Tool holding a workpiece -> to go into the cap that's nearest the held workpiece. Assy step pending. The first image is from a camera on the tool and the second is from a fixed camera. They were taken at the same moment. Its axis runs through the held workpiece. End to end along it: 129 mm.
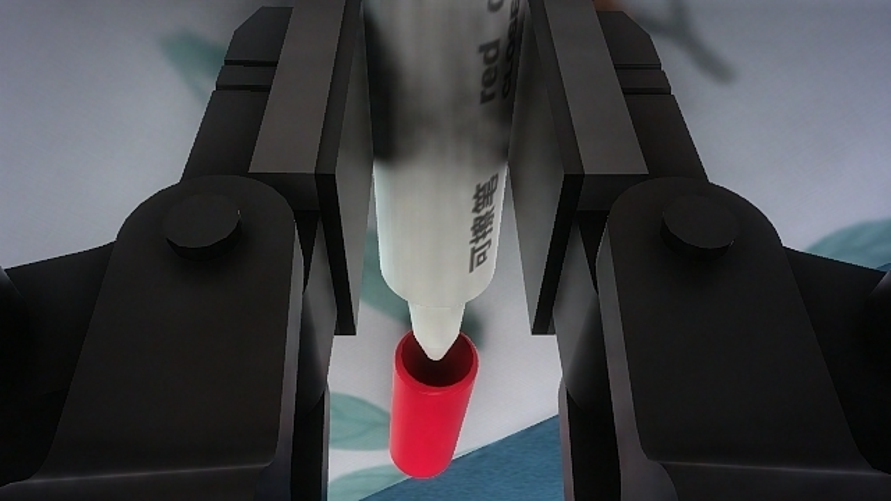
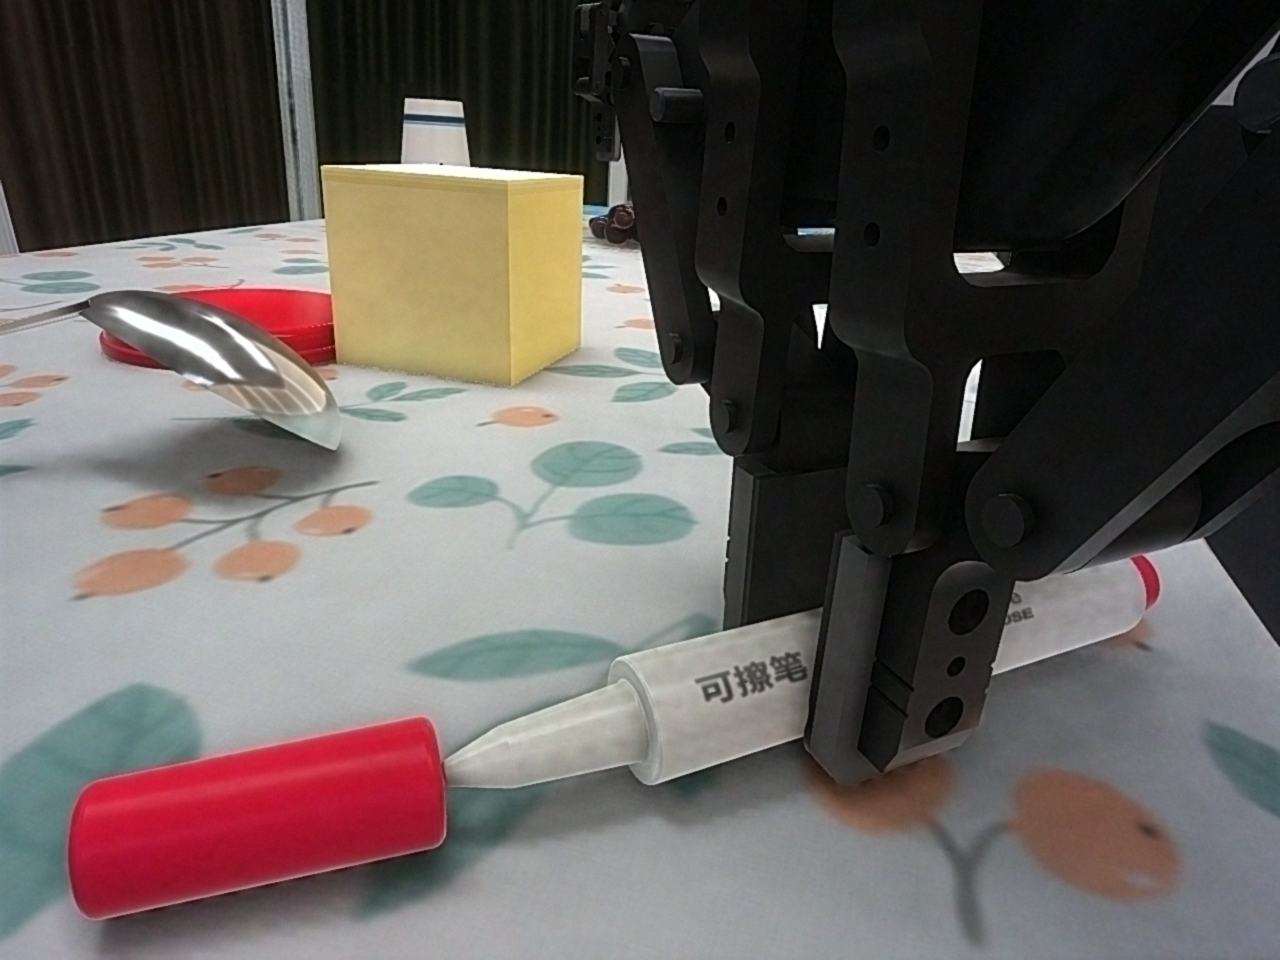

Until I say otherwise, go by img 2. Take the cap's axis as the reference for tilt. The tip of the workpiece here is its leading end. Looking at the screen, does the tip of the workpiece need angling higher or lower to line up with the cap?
Higher
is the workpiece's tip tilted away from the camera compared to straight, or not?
no
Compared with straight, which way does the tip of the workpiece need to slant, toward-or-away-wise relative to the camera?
Away from the camera
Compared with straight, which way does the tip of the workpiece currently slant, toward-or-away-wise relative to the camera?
Toward the camera
